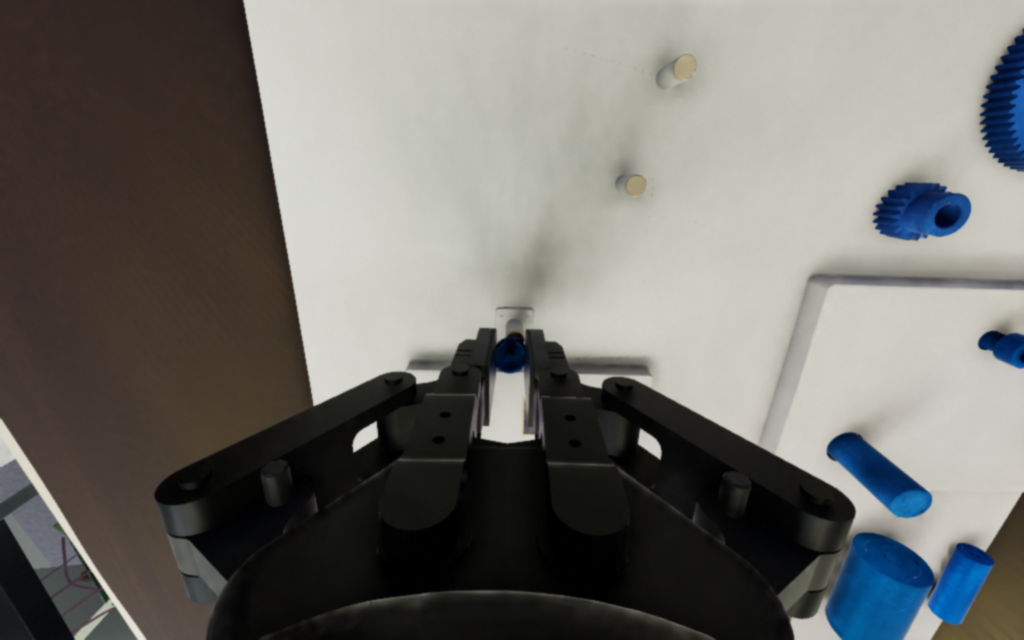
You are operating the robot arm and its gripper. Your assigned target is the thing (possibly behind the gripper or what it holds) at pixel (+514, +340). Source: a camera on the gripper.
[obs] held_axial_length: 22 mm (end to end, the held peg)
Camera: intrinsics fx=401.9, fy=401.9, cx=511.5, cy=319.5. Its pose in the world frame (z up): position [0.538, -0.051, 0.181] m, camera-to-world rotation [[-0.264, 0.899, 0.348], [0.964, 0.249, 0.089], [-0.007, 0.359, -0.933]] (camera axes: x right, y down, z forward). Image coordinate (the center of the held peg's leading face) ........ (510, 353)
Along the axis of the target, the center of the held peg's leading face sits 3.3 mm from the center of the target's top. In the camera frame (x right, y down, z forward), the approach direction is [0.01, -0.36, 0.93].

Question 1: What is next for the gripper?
Swing the held peg's rear end 21 deg farther from the camera, pivoting on its leading end. Shift the held peg 1.7 mm right and 4.4 mm closer to the camera. Then push it straight on.
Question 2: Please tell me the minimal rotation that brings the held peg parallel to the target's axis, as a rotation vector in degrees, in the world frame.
[-6, 21, 0]
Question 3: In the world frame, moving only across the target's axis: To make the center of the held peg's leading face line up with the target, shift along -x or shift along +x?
-x
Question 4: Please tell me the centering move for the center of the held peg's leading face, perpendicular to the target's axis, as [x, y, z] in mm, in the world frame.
[-4.7, 0.6, 0.0]
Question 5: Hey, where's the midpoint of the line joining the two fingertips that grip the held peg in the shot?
(510, 358)
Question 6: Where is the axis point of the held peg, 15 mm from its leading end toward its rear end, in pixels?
(510, 356)
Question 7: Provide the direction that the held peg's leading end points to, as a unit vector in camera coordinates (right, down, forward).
[0.01, 0.01, 1.00]
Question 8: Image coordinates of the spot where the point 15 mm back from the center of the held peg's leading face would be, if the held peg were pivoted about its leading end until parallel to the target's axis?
(510, 370)
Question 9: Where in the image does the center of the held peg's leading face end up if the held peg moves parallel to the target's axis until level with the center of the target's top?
(510, 349)
